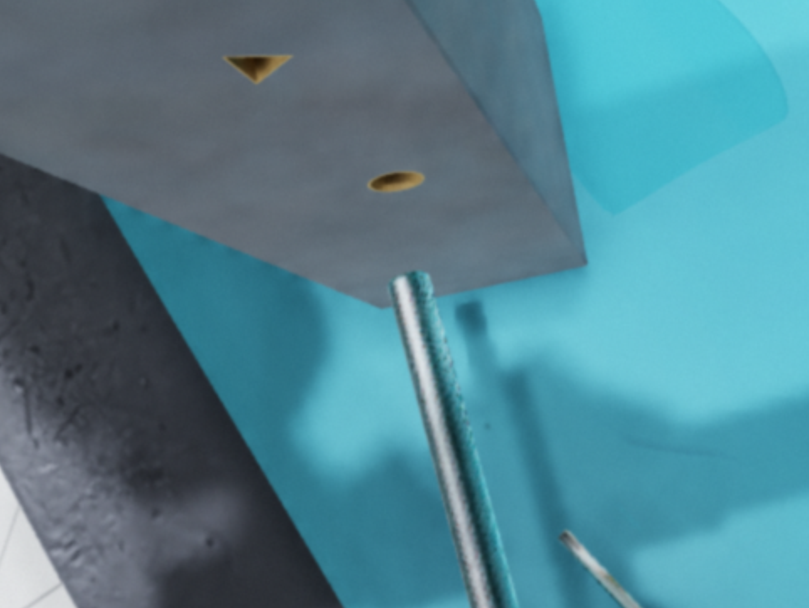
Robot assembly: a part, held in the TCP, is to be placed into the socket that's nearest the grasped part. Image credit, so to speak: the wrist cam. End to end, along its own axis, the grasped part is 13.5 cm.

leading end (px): (407, 276)
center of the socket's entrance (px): (396, 181)
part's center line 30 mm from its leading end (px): (472, 523)
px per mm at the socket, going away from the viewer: 2.9
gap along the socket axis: 10.9 mm
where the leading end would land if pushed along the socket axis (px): (394, 191)
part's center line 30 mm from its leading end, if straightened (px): (444, 529)

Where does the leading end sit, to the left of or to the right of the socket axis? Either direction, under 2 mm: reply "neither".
neither

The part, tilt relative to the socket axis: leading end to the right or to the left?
left

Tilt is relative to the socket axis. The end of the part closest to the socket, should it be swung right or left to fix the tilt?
It should be swung right.

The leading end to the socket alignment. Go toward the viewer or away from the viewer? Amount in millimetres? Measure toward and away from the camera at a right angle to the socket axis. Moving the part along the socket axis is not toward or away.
toward, 3.4 mm

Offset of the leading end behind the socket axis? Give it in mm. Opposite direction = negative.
3.4

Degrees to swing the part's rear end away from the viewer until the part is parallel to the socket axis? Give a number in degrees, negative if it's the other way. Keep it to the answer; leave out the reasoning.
1

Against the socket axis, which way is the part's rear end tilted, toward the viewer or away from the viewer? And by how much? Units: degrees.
toward, 1 deg
